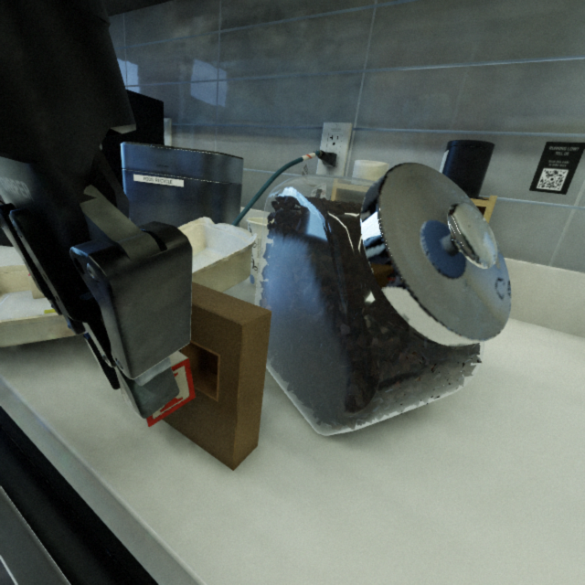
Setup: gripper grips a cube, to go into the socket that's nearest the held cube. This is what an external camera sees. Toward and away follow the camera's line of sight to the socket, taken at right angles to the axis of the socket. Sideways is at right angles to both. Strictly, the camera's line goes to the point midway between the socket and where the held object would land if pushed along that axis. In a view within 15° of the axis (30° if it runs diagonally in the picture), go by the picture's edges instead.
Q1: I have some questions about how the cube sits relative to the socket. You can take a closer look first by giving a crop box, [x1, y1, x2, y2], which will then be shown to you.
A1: [140, 280, 270, 410]
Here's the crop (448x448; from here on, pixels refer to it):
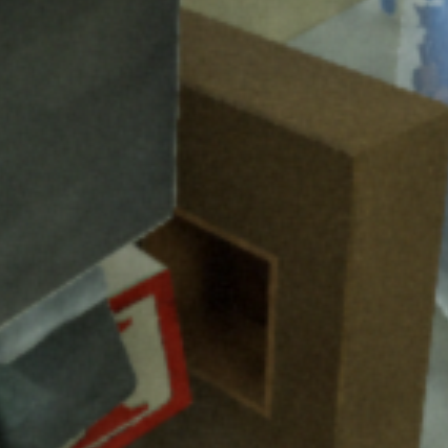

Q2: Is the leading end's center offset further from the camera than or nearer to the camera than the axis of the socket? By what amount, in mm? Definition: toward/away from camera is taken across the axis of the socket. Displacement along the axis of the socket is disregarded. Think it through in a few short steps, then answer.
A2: Leading end at [133, 301], socket at [205, 303]
Gap along the axis ≈ 10.4 mm
Pushed straight in, it lands at [180, 277]
Its miss has a component of 10.9 px further from the camera
Scale that way ≈ 3.23 px/mm
Offset = 10.9 / 3.23 = 3.4 mm
=> further, 3.4 mm

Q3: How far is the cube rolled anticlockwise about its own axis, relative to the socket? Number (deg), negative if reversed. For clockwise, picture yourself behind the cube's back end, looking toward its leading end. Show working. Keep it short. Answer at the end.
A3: Across its leading end, its midline runs from [120, 233] to [146, 365]
Matched to the socket, that would run from [122, 234] to [144, 363]
So it's rolled about 2° anticlockwise
=> +2

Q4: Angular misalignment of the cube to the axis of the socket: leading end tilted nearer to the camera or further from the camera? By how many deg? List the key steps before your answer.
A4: If it were straight, the cube would be seen about 59° from end-on
It's seen about 70° from end-on
Its back end leans 70 - 59 = 11° further from the camera, so its leading end points nearer to the camera
=> nearer, 11 degrees

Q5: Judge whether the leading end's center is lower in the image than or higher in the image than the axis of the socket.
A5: higher

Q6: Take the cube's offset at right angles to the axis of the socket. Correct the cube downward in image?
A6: Yes

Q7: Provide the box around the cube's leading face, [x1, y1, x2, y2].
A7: [75, 202, 193, 402]

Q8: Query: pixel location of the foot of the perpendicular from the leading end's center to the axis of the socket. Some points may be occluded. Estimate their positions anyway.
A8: [159, 328]
